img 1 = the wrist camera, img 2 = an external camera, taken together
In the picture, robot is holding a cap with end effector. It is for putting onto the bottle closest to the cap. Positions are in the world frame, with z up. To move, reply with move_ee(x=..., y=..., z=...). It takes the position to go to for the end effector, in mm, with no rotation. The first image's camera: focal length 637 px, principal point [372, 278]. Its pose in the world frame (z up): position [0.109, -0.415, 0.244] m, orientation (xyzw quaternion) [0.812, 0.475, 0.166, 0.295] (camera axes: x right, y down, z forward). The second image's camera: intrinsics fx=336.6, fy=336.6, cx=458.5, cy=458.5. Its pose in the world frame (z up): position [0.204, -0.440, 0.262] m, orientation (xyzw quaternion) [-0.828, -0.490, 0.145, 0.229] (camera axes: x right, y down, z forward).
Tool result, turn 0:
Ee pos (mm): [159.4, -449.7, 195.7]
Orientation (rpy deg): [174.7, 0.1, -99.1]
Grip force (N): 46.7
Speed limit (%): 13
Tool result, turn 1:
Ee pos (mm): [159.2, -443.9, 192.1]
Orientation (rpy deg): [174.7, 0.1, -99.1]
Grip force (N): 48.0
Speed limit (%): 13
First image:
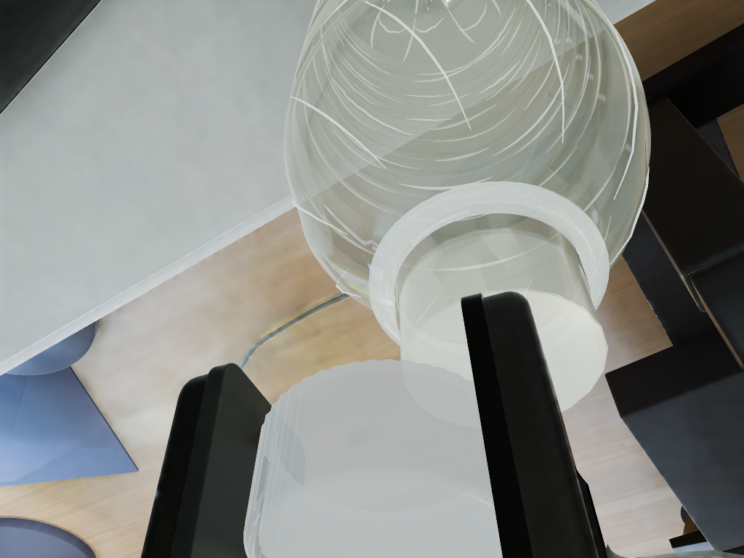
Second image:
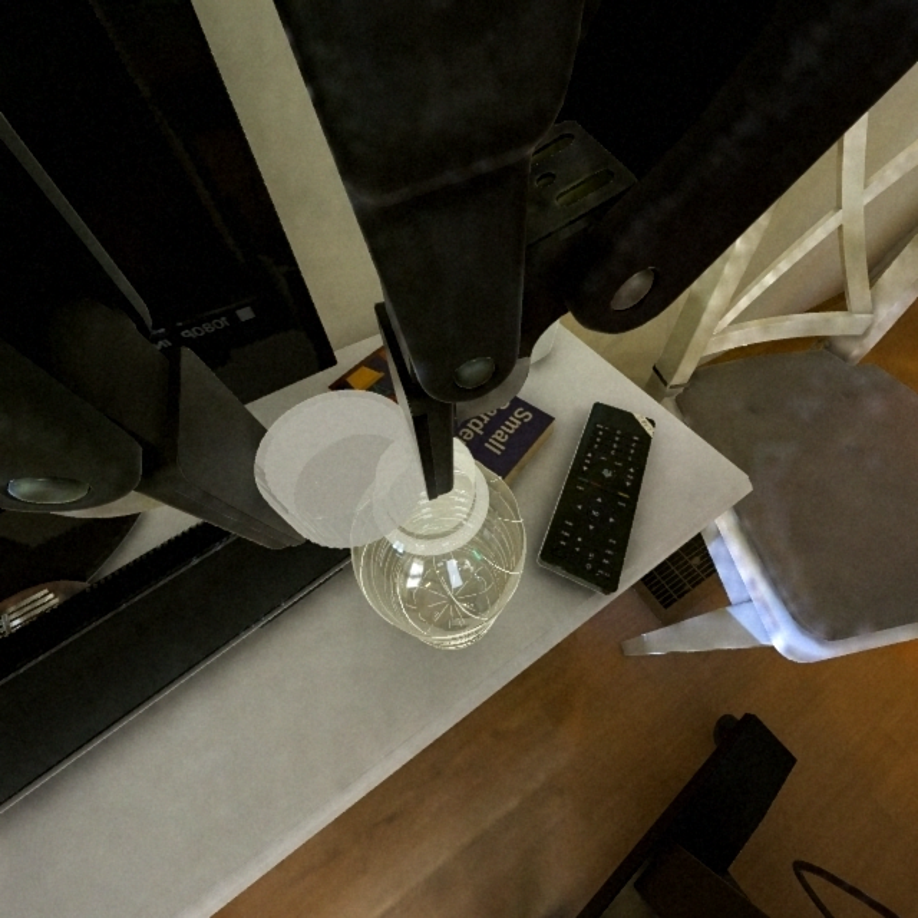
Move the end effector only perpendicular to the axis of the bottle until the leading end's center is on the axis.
move_ee(x=160.2, y=-428.8, z=192.1)
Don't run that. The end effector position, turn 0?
[159.4, -449.7, 195.7]
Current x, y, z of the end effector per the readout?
[159.2, -443.9, 192.1]
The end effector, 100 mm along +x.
move_ee(x=259.2, y=-443.9, z=192.1)
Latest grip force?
48.0 N
